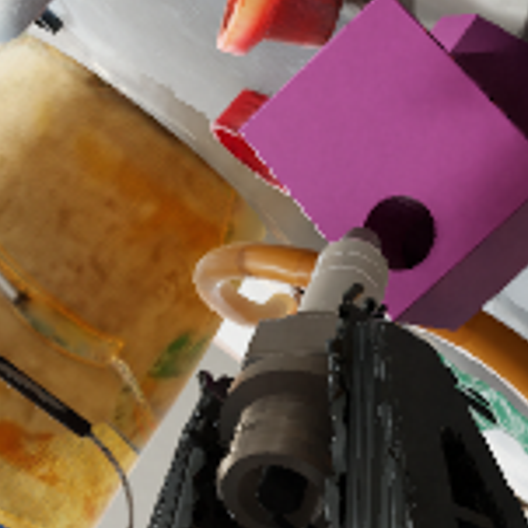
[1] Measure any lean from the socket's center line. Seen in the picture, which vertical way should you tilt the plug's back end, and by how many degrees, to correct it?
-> Up, 29°
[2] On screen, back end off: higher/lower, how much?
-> Lower, 29°
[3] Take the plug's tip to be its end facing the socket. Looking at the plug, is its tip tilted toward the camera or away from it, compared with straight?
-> away
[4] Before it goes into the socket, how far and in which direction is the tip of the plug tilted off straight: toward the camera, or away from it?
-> 22° away from the camera
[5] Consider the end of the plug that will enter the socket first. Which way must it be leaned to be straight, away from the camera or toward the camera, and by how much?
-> Toward the camera, 22°
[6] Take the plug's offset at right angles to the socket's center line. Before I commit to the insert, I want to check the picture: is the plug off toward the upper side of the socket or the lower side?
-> It's off toward the lower side in the picture.
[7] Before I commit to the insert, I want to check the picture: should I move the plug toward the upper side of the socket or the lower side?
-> Move it toward the upper side in the picture.
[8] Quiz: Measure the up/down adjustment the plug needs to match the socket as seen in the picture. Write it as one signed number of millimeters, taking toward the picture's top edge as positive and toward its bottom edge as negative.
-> +3 mm
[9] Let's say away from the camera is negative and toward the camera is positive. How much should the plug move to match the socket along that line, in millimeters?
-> +1 mm
